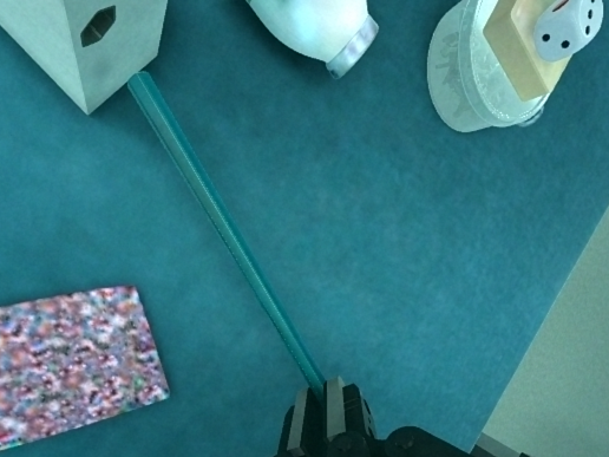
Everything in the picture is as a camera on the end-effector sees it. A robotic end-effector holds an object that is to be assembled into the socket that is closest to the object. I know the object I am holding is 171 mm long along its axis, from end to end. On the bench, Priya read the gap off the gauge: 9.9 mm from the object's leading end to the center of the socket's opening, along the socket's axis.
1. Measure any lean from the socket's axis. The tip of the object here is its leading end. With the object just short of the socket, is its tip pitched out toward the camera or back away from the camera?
Back away from the camera

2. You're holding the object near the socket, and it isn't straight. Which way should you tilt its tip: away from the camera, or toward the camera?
toward

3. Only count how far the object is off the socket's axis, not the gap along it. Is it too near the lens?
No

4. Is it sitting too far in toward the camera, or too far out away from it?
Too far out away from it

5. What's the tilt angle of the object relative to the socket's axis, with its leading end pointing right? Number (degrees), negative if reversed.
+12

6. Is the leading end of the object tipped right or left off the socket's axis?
right
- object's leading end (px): x=136, y=77
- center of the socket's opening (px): x=98, y=26
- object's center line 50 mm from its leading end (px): x=230, y=236
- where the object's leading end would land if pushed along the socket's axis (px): x=106, y=41
